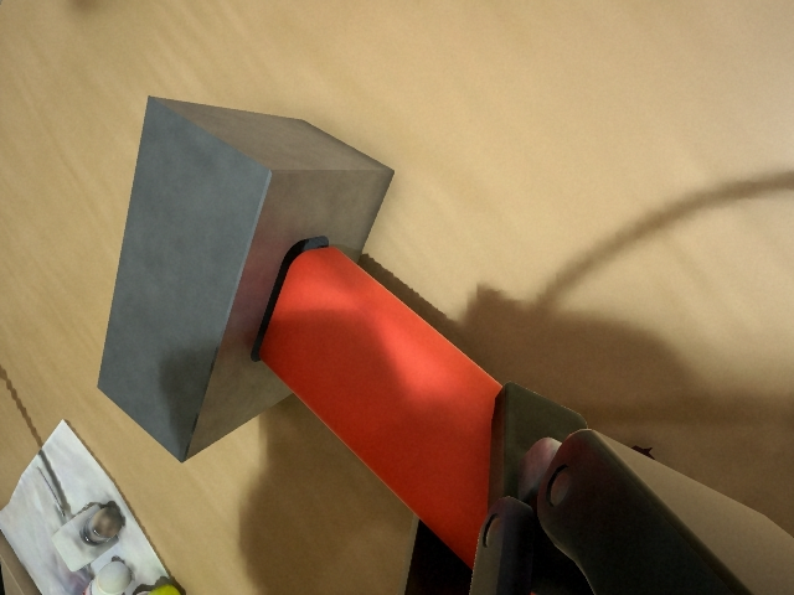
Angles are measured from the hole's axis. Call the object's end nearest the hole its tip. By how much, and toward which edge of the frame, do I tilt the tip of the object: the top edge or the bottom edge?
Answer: 7° toward the bottom edge
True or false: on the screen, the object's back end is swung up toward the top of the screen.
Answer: False
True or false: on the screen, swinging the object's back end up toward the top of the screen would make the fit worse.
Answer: False
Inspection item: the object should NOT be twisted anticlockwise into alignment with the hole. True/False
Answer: True
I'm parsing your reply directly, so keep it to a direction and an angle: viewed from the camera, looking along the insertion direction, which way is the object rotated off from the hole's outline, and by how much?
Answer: counterclockwise 3°
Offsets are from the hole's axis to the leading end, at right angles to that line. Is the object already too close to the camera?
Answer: No
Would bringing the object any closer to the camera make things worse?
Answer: No
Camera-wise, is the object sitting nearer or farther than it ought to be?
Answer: farther
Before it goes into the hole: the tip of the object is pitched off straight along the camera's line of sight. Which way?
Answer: Away from the lens
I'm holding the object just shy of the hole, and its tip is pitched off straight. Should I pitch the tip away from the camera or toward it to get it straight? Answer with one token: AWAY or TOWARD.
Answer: TOWARD
